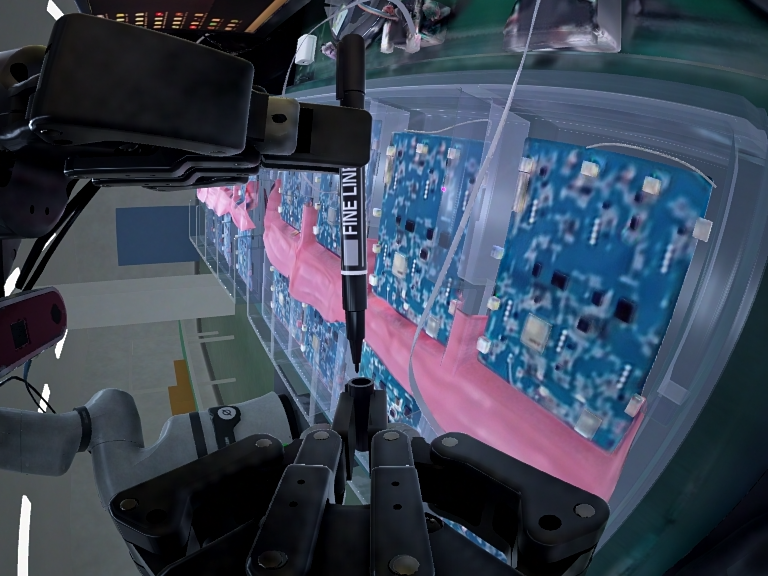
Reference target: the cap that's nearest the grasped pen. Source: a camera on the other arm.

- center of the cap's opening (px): (361, 382)
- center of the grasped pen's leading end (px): (357, 373)
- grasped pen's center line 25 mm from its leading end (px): (355, 312)
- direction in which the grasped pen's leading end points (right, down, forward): [0.01, 0.99, 0.15]
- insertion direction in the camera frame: [0.02, 0.99, 0.16]
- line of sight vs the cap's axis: 67°
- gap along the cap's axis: 5.9 mm
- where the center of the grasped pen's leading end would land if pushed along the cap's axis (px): (357, 386)

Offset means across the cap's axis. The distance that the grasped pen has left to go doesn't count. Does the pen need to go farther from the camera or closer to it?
Farther from the camera, by 4.5 mm.

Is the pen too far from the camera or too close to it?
Too close to the camera, by 4.5 mm.
